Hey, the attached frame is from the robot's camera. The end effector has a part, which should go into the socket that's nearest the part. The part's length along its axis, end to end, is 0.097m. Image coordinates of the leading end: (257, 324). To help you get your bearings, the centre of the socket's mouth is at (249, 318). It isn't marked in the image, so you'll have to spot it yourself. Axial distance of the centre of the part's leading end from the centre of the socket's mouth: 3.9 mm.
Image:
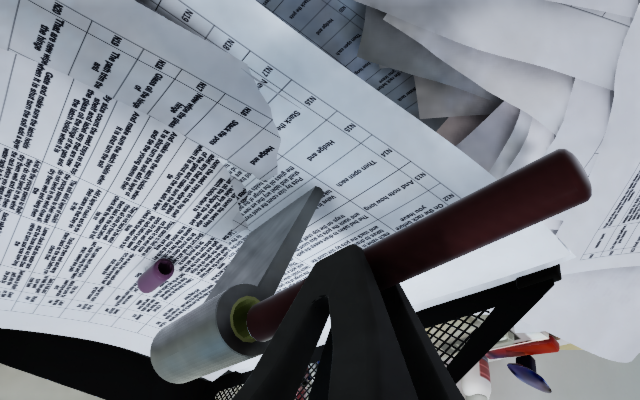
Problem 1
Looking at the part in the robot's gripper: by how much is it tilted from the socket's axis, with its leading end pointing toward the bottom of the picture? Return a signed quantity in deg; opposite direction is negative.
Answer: 0
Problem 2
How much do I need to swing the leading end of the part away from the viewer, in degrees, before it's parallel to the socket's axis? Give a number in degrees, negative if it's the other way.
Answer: 9
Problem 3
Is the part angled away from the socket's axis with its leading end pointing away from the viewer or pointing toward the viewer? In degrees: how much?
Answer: Toward, 9°
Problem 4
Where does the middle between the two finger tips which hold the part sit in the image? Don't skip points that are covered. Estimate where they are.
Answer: (354, 265)
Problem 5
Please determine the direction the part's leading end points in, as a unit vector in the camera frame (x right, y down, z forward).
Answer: [-0.70, 0.44, 0.56]
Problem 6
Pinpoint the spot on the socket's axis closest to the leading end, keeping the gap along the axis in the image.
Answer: (255, 315)
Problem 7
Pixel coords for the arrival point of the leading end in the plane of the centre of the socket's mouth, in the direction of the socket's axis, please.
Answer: (251, 327)
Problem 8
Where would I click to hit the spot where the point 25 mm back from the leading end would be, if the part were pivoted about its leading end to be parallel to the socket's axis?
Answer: (305, 301)
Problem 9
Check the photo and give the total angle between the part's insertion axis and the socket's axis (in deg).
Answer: 9°
